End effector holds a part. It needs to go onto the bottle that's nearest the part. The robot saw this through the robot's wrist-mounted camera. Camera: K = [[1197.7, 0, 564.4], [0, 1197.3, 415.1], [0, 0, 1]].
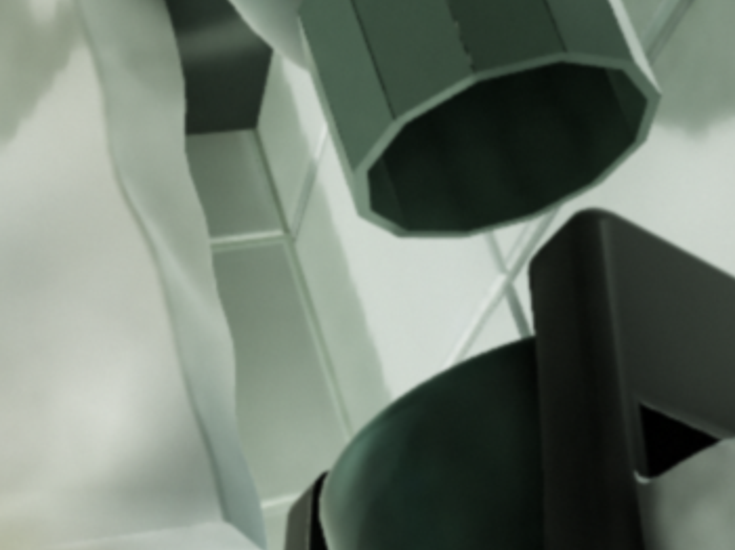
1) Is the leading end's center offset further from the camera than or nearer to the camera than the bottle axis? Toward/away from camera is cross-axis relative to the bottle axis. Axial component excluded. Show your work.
Leading end at (509, 430), bottle at (508, 156)
Gap along the axis ≈ 28.6 mm
Pushed straight on, it lands at (414, 167)
Its miss has a component of 22.4 px nearer to the camera
Scale that way ≈ 4.91 px/mm
Offset = 22.4 / 4.91 = 4.6 mm
Answer: nearer

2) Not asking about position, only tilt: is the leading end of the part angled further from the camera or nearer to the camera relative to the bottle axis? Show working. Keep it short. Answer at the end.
If it were straight, the part would be seen about 74° from end-on
It's seen about 66° from end-on
Its rear end leans 74 - 66 = 8° nearer to the camera, so its leading end points further from the camera
Answer: further

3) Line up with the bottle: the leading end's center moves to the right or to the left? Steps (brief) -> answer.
Leading end at (509, 430), bottle at (508, 156)
Gap along the axis ≈ 28.6 mm
Pushed straight on, it lands at (414, 167)
Its miss has a component of 90.8 px to the left
Scale that way ≈ 9.99 px/mm
Offset = 90.8 / 9.99 = 9.1 mm
Answer: right

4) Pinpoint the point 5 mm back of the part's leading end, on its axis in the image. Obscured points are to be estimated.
(527, 478)
